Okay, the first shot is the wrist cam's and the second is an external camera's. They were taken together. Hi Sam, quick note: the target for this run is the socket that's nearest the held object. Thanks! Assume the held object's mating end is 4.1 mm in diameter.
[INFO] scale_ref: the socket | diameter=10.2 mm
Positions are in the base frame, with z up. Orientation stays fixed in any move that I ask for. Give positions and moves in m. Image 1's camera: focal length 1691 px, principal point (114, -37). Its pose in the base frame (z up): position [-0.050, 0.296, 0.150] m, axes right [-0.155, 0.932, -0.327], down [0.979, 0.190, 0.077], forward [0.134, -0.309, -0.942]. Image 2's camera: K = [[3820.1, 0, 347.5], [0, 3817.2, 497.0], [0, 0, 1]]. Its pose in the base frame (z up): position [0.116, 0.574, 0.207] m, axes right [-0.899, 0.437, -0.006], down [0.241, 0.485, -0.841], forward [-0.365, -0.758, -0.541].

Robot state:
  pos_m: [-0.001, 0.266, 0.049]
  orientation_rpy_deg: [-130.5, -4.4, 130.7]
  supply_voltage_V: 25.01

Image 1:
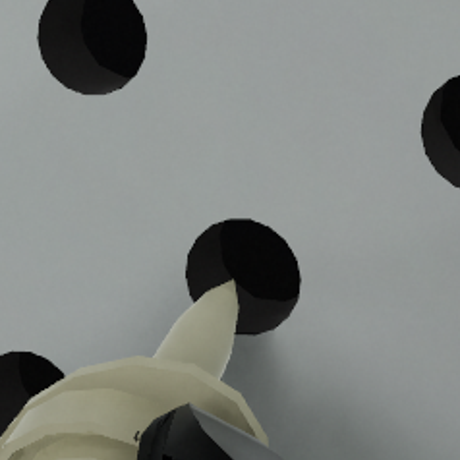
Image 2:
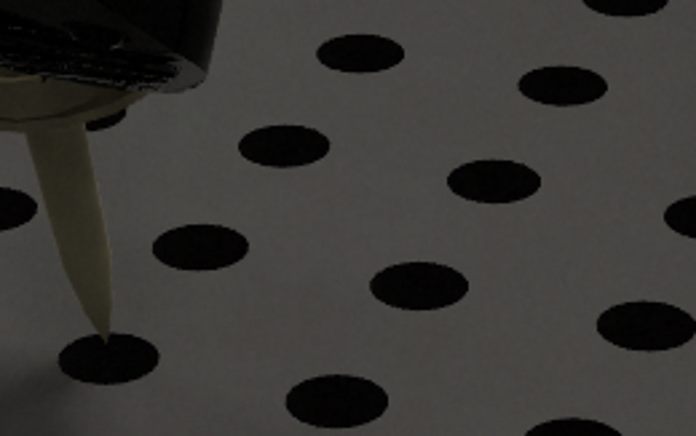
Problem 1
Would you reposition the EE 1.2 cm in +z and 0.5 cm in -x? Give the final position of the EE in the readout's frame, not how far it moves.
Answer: [-0.006, 0.266, 0.061]

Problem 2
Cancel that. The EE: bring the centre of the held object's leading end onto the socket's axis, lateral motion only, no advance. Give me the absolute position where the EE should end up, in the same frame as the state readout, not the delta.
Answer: [-0.001, 0.266, 0.049]
